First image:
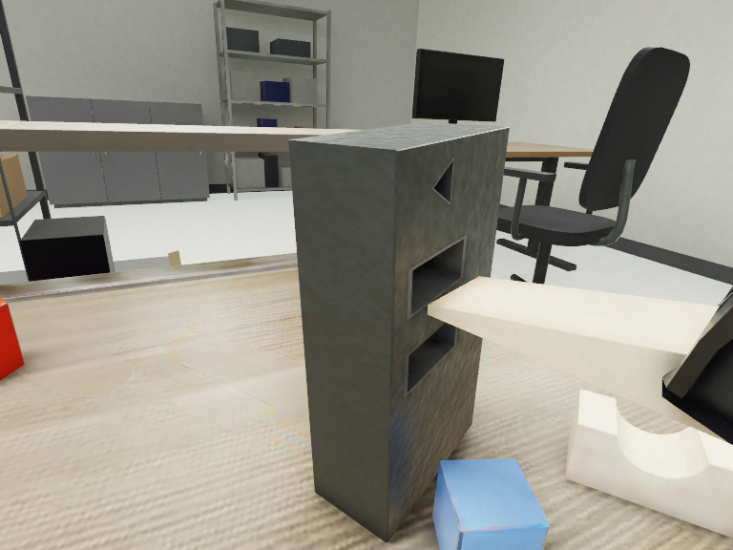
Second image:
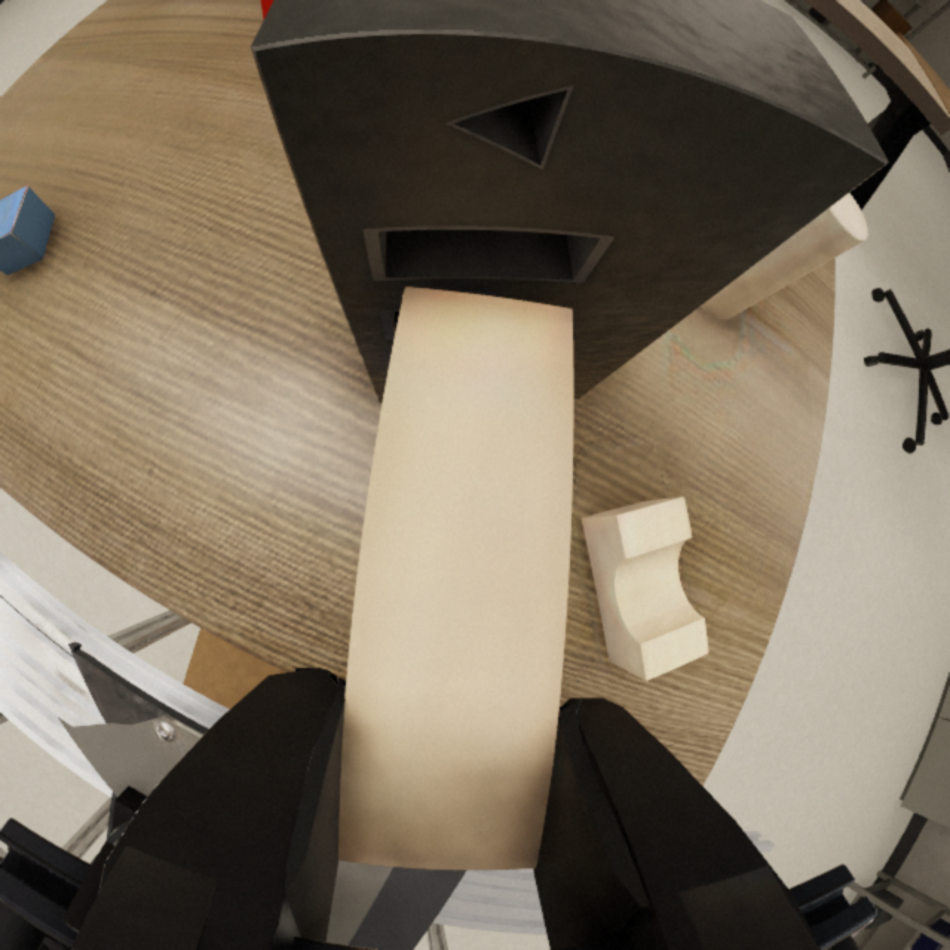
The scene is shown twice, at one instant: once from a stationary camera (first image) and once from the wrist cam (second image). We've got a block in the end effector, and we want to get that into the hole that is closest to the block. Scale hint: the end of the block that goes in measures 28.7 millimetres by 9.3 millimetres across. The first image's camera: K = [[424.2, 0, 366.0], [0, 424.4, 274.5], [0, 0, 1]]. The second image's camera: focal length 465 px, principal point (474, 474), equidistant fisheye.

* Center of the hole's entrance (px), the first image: (439, 274)
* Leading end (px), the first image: (453, 293)
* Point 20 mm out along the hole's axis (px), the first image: (499, 290)
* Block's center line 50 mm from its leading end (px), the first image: (626, 338)
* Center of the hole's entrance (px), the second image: (487, 255)
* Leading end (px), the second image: (489, 297)
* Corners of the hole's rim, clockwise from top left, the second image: (377, 231), (601, 237), (573, 280), (384, 278)
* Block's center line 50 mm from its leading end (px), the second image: (459, 602)
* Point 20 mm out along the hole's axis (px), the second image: (494, 368)
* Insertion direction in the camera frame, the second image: [-0.05, -1.00, 0.08]
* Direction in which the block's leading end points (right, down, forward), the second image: [0.09, -0.97, 0.21]
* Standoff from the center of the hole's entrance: 5.1 mm
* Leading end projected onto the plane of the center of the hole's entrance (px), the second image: (487, 272)
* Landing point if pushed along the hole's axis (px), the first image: (439, 289)
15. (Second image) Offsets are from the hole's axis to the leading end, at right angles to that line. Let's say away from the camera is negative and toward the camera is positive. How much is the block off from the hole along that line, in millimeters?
-6.0 mm
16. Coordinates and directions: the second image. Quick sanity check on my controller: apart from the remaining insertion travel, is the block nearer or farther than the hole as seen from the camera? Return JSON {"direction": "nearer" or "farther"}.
{"direction": "farther"}
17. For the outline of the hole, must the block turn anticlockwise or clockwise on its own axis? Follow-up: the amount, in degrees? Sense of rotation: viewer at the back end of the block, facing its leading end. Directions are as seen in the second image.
Anticlockwise, 0.6°
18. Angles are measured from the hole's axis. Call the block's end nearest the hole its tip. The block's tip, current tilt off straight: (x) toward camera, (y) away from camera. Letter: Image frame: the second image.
y
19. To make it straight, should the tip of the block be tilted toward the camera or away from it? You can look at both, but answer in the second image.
The tip should be tilted 8.0° toward the camera.
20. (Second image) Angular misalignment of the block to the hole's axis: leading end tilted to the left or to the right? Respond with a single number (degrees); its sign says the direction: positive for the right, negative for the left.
7.7
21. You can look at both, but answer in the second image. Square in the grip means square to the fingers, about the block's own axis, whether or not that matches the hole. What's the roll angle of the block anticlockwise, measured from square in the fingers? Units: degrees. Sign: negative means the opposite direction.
-0.2
